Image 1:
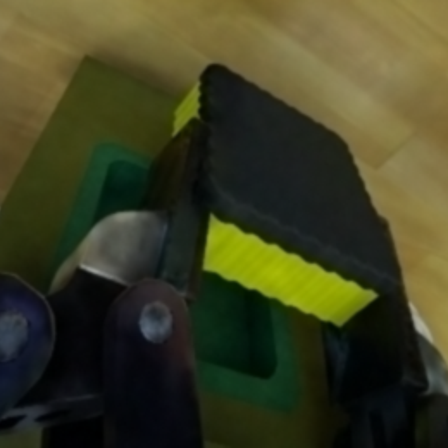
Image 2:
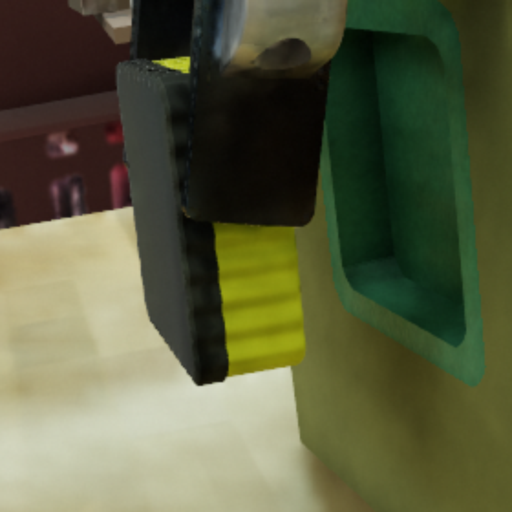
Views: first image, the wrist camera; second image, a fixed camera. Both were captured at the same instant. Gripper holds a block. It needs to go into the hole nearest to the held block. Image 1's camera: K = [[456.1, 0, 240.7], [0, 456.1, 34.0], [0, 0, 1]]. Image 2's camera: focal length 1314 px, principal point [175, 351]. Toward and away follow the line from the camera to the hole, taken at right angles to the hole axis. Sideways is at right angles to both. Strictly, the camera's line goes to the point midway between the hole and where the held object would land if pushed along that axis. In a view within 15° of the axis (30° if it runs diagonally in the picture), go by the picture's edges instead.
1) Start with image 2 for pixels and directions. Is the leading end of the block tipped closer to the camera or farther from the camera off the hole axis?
Closer
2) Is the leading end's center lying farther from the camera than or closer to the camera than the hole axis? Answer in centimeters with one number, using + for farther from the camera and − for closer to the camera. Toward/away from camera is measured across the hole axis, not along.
0.74
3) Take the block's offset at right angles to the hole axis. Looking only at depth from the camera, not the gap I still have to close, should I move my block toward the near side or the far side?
Toward the near side.
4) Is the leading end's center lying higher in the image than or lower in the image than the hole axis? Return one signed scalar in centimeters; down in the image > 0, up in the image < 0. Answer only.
-0.10
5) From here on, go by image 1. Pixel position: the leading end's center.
[250, 205]
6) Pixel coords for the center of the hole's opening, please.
[184, 253]
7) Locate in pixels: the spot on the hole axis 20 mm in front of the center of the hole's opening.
[222, 202]
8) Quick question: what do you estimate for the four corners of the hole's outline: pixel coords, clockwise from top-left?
[111, 154], [257, 215], [280, 384], [63, 318]
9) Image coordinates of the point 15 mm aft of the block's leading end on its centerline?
[286, 168]
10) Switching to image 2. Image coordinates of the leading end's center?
[257, 199]
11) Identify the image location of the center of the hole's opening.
[386, 178]
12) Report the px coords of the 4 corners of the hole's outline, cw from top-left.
[314, 24], [442, 37], [468, 354], [343, 284]
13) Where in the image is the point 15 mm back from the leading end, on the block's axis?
[176, 212]
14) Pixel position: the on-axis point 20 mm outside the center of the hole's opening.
[281, 200]
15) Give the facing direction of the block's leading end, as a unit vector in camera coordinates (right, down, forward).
[0.97, -0.17, 0.15]
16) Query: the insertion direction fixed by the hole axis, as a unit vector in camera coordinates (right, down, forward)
[0.95, -0.22, 0.22]
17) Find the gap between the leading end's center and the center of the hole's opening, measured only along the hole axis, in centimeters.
2.20 cm
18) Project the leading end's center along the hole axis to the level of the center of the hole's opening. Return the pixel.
[369, 176]
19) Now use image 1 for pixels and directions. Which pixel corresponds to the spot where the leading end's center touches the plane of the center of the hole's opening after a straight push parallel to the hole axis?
[208, 260]
